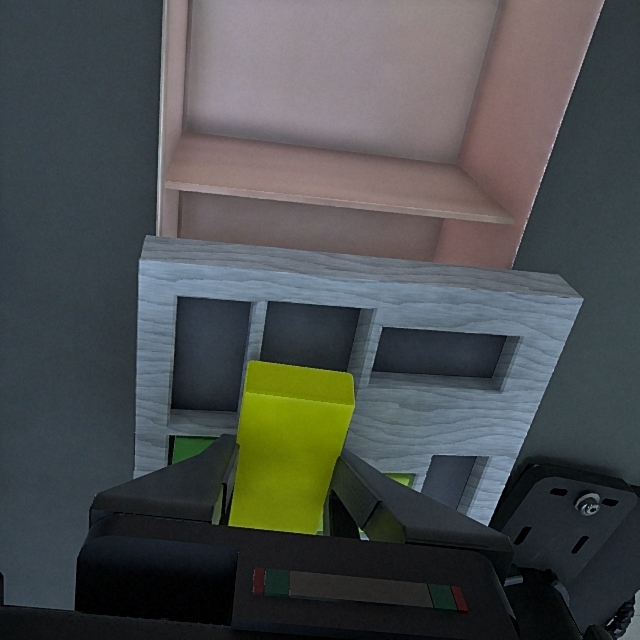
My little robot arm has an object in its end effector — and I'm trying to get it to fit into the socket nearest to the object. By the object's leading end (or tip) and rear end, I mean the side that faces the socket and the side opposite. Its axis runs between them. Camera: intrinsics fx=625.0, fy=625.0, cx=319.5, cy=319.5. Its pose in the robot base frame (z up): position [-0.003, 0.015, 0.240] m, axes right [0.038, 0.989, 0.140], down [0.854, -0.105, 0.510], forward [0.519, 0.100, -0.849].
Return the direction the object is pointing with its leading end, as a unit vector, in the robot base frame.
[-0.11, 0.14, -0.98]

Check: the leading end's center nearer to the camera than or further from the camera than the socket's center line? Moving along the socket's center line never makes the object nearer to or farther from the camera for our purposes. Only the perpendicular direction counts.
further

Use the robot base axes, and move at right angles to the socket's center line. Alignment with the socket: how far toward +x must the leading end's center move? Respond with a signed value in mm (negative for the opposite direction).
-5.7

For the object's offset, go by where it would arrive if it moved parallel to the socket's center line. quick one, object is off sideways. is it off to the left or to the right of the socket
to the left

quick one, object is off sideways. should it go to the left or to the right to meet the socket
to the right

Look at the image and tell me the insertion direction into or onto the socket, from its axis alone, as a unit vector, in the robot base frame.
[0.00, 0.00, -1.00]

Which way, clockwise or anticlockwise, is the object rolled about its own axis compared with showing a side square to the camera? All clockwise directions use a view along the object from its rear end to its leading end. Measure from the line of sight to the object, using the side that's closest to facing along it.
clockwise

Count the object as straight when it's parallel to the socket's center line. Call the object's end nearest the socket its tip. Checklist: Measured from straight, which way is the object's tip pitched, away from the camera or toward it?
The tip is pitched 6° toward the camera.

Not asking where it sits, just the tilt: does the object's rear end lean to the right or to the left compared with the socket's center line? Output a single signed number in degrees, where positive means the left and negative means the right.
8
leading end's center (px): x=285, y=437
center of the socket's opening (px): x=306, y=390
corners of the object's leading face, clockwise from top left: x=248, y=357, x=353, y=371, x=316, y=502, x=228, y=492
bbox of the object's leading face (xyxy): [228, 357, 353, 502]
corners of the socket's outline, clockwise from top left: x=266, y=300, x=376, y=308, x=338, y=465, x=243, y=463
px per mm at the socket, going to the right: 3.2
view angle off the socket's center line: 38°
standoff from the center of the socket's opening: 13.7 mm
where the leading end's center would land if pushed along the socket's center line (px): x=281, y=408
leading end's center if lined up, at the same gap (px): x=311, y=419
